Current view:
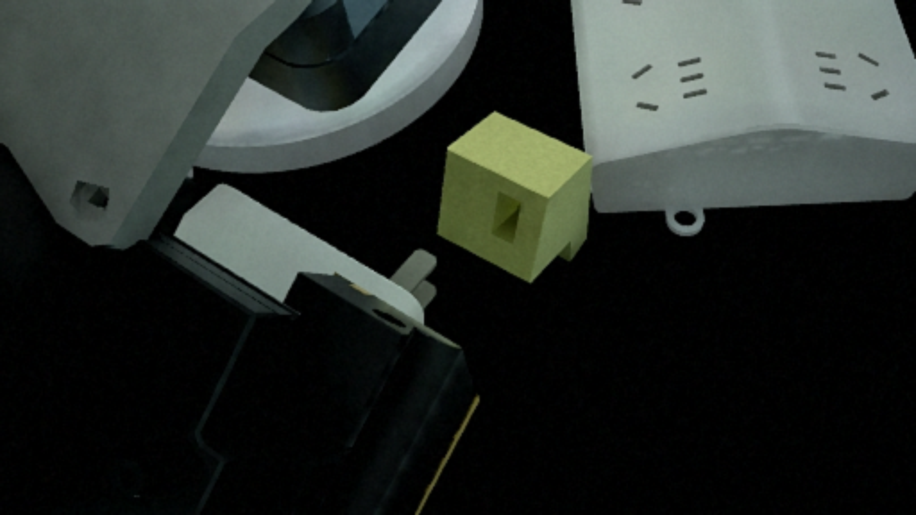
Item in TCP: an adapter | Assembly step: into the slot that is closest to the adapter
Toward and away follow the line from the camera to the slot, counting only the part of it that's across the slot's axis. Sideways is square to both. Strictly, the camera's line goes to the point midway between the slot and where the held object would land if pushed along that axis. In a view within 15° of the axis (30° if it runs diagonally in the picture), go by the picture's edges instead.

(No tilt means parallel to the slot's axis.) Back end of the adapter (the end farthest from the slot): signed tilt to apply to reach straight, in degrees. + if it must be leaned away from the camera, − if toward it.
-10°

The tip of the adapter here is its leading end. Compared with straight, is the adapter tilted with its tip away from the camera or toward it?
It's tilted with its tip toward the camera.

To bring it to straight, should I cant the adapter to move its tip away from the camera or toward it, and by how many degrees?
Tip away from the camera, 10°

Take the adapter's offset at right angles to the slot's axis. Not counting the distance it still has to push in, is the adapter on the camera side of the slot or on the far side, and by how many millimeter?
On the far side, 2.4 mm.

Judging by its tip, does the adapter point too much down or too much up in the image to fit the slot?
up

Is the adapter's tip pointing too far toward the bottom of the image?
No

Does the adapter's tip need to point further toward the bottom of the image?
Yes

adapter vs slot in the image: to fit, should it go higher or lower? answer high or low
low

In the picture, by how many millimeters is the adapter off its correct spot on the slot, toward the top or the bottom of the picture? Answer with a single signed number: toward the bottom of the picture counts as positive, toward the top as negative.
-3.7 mm

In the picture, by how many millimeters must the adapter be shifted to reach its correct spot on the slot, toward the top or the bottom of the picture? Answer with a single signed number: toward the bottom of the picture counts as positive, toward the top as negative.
+3.7 mm
